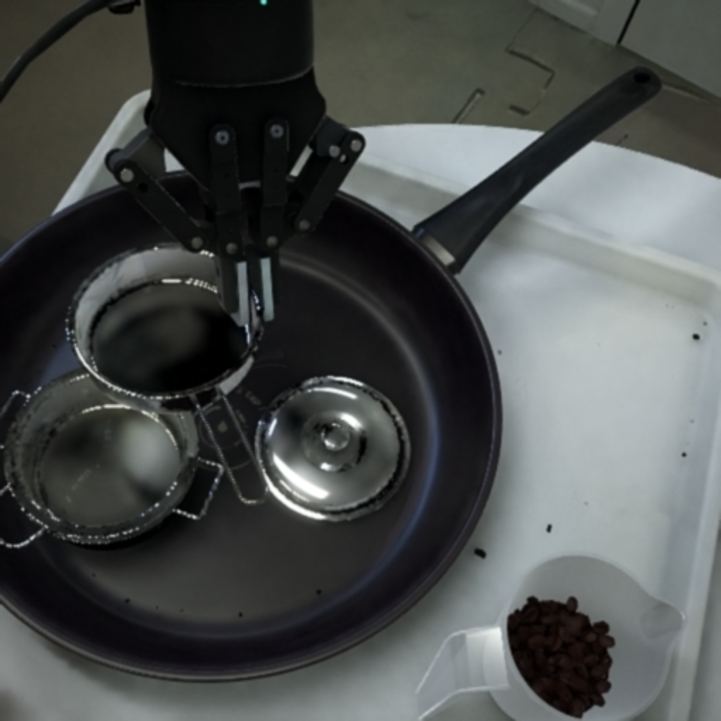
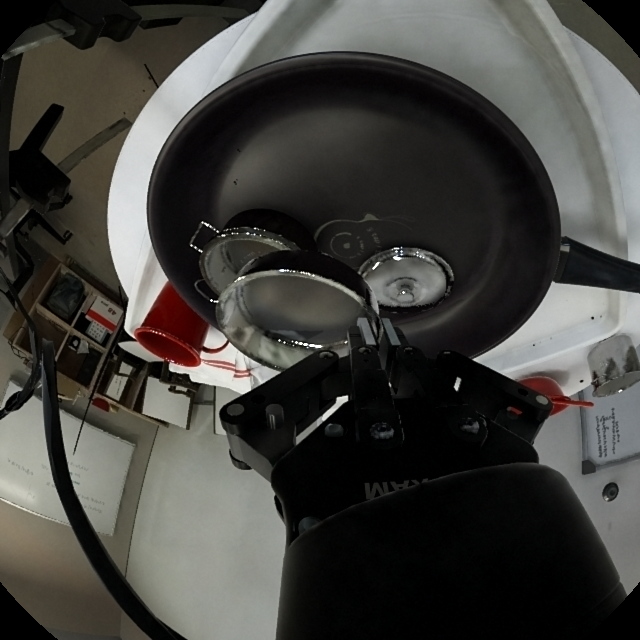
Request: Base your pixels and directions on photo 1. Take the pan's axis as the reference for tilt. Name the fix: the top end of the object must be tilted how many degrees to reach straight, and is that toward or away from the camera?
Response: 6 degrees toward the camera
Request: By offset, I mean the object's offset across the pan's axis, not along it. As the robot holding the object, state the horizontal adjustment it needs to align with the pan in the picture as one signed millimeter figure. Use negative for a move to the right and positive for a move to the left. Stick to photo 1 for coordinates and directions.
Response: -25.1 mm
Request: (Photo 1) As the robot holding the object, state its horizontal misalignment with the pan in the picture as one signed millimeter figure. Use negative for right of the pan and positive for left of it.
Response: +25.1 mm
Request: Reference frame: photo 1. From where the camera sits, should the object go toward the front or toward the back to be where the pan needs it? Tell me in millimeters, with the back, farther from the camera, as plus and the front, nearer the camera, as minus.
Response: -14.3 mm
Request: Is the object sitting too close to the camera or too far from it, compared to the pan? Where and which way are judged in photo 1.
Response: Too far
